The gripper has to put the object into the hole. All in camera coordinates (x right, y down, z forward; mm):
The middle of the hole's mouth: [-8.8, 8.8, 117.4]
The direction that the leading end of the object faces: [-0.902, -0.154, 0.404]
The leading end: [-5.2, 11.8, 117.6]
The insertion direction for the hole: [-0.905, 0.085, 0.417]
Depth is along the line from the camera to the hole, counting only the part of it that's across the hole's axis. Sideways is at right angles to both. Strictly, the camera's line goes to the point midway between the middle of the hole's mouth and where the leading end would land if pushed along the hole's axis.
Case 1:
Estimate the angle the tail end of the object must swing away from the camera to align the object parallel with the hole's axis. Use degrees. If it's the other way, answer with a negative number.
-1
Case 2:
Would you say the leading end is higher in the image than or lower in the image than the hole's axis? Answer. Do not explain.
lower
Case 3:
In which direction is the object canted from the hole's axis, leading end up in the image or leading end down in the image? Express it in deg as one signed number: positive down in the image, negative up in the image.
-14
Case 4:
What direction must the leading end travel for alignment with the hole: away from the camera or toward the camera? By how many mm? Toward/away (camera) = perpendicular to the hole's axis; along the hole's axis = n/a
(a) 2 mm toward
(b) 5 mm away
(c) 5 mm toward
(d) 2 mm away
a
